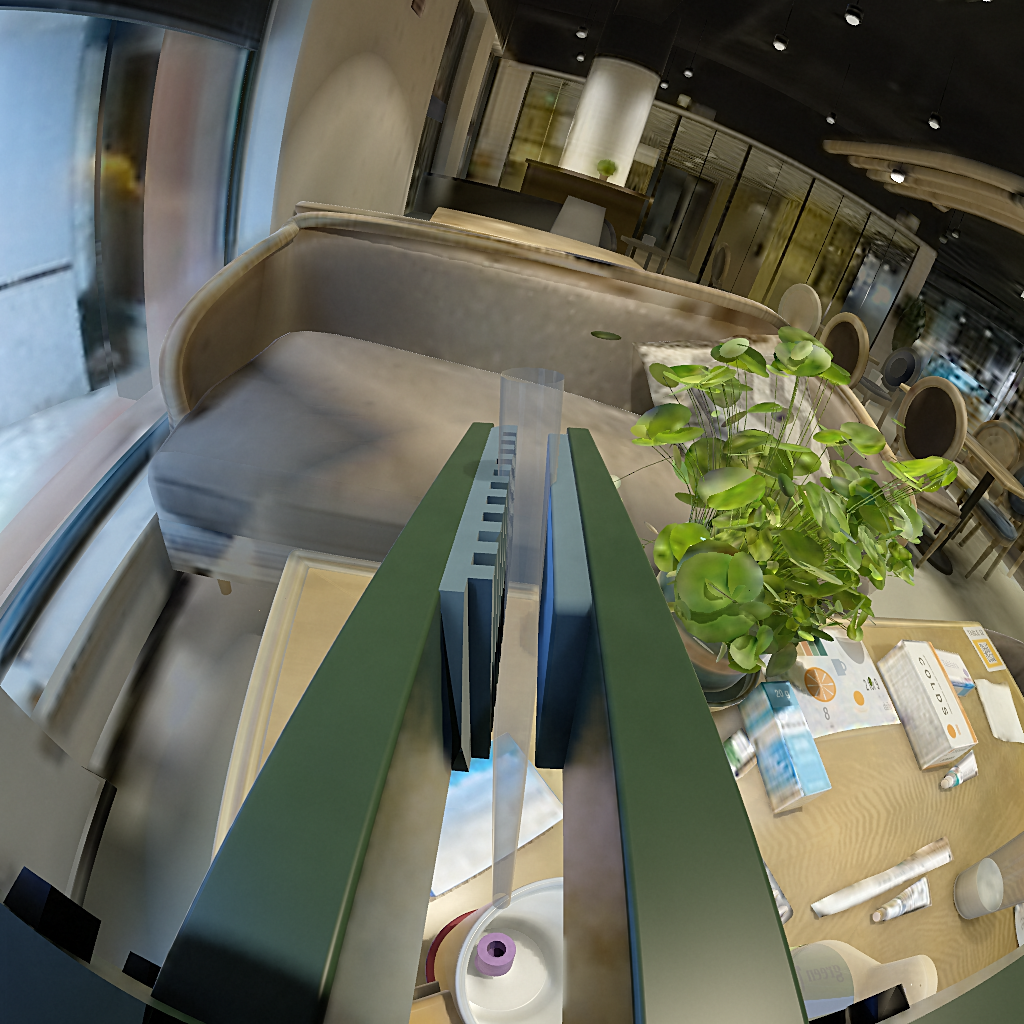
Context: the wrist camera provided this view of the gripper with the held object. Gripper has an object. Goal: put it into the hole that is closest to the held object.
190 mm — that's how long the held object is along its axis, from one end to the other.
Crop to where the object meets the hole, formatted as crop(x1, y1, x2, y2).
crop(440, 860, 570, 990)
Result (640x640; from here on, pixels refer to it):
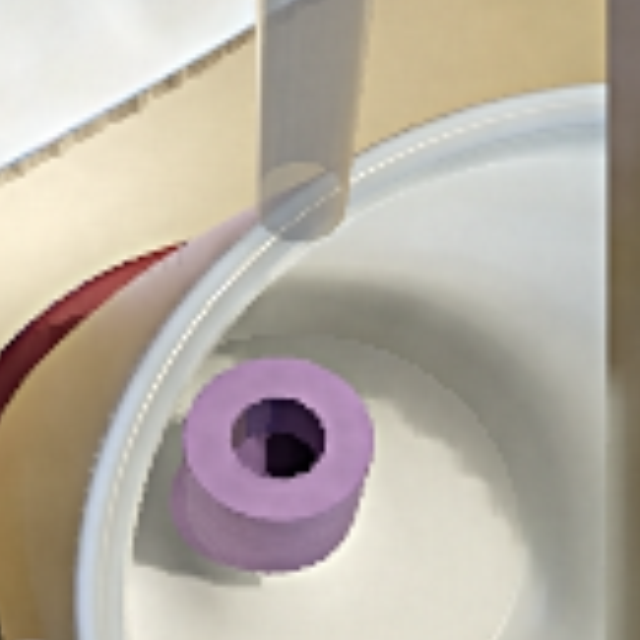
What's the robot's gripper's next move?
Swing the object's back end 3° toward the top of the picture, pivoting on its leading end. Shift the object 4 mm toward the bottom of the picture. Then slide it straight in.
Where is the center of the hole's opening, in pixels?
(278,438)
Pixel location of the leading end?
(300,202)
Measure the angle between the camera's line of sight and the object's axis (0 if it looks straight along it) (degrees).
15°
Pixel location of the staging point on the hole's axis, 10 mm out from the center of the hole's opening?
(280,419)
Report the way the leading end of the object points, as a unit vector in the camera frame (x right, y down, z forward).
[-0.03, 0.86, 0.51]
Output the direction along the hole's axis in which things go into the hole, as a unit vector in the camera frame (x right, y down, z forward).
[-0.04, 0.89, 0.46]
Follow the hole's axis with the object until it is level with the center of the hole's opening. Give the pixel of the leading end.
(280,407)
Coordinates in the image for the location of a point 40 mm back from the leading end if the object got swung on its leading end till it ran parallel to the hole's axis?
(317,28)
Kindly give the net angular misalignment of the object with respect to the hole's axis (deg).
3°
